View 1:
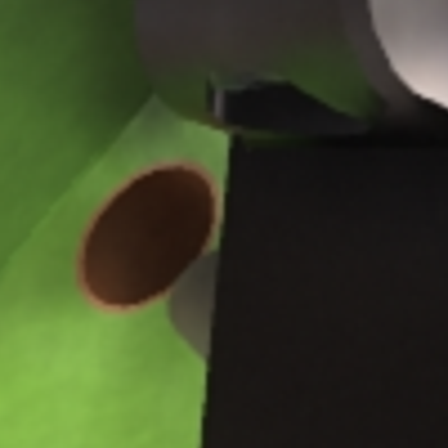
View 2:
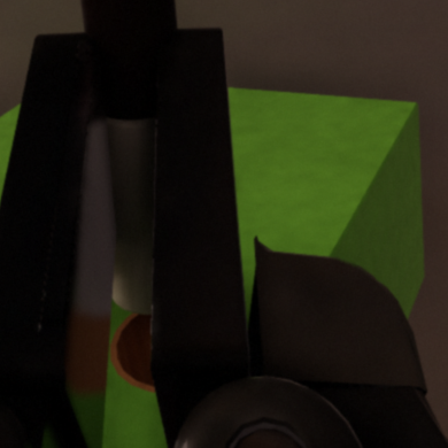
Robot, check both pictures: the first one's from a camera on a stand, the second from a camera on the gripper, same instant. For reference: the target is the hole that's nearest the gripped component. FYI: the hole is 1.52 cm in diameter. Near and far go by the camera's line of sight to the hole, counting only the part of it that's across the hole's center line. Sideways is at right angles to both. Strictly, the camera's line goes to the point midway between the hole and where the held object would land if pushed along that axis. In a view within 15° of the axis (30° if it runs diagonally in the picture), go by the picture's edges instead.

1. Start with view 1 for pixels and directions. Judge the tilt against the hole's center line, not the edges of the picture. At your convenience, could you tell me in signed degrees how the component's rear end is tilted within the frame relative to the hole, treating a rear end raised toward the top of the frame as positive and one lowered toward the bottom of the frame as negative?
-5.2°
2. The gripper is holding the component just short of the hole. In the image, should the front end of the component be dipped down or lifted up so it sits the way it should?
down
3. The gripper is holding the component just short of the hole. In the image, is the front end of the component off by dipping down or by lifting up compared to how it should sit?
up
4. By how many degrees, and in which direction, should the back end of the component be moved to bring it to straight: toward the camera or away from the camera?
5.1°, away from the camera
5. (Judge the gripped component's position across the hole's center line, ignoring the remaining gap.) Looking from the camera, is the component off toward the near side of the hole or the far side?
Far side
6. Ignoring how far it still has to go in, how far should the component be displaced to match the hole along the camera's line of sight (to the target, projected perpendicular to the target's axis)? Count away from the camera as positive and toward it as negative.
-3 mm
